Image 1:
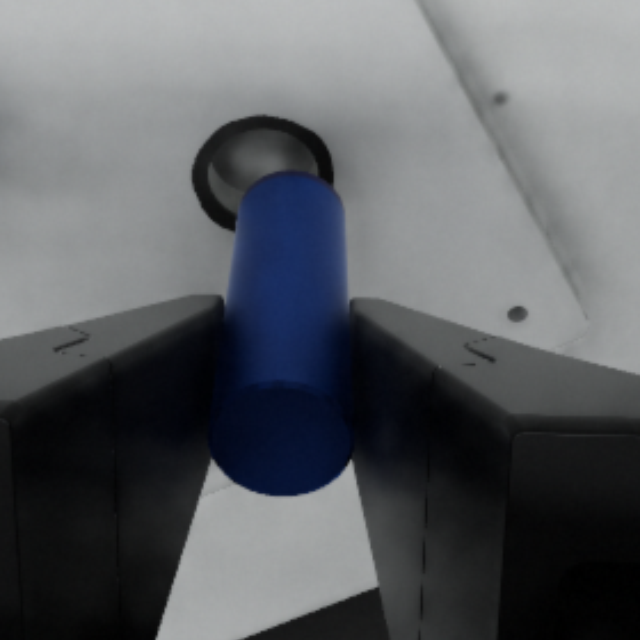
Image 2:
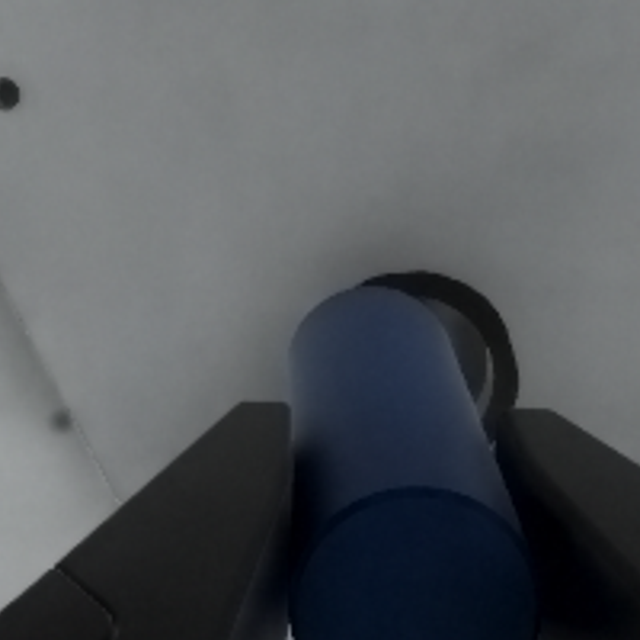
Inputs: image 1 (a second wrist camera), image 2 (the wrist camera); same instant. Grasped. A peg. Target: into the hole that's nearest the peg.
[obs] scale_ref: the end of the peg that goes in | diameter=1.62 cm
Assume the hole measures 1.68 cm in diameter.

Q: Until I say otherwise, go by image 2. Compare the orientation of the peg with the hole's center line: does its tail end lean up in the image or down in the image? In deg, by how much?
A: 5° down

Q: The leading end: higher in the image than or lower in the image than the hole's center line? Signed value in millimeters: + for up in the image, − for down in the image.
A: 3

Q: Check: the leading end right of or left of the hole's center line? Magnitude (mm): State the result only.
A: 4 mm left

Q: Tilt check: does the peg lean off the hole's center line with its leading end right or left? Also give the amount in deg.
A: 3° left

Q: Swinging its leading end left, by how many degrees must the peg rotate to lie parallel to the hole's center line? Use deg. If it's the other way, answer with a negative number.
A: -3

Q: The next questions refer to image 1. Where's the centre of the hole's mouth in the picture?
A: (263, 177)

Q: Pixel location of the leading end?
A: (291, 216)

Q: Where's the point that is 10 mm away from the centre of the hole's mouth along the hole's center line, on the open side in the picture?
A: (264, 213)

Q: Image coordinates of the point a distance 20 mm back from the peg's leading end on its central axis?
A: (288, 291)

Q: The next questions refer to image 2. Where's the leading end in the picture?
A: (369, 365)

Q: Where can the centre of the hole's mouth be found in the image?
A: (409, 378)

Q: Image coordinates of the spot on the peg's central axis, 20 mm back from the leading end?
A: (383, 438)

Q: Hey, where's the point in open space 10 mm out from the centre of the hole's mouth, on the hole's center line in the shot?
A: (412, 403)

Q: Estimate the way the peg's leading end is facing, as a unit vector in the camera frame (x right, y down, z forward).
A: [0.01, -0.18, 0.98]

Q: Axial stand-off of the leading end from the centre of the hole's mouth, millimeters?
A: 7 mm

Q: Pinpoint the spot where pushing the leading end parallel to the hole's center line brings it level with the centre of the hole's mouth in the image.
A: (369, 350)

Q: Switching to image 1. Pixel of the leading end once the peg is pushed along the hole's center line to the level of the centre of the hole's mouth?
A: (289, 191)
